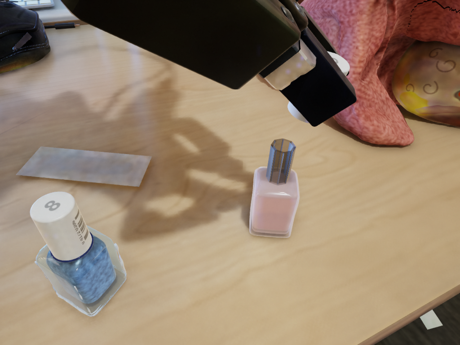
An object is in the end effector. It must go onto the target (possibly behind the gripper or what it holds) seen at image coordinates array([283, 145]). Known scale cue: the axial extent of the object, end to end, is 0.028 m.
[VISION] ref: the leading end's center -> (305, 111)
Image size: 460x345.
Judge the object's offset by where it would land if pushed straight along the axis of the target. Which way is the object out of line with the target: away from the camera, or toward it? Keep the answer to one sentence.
It is out of line toward the camera.
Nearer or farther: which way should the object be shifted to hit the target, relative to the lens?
Farther
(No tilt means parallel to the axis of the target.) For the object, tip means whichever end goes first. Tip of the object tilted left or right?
Left
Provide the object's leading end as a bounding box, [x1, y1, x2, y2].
[287, 100, 322, 123]
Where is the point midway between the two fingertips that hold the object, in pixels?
(332, 93)
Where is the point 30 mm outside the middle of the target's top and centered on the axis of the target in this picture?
(292, 95)
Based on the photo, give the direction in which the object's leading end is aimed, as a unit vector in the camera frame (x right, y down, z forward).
[-0.23, 0.66, 0.72]
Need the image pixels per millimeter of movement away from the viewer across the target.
1.1
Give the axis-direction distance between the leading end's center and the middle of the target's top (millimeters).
24.1 mm
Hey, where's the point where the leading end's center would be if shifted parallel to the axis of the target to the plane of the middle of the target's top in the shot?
(296, 150)
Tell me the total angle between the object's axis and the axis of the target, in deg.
13°
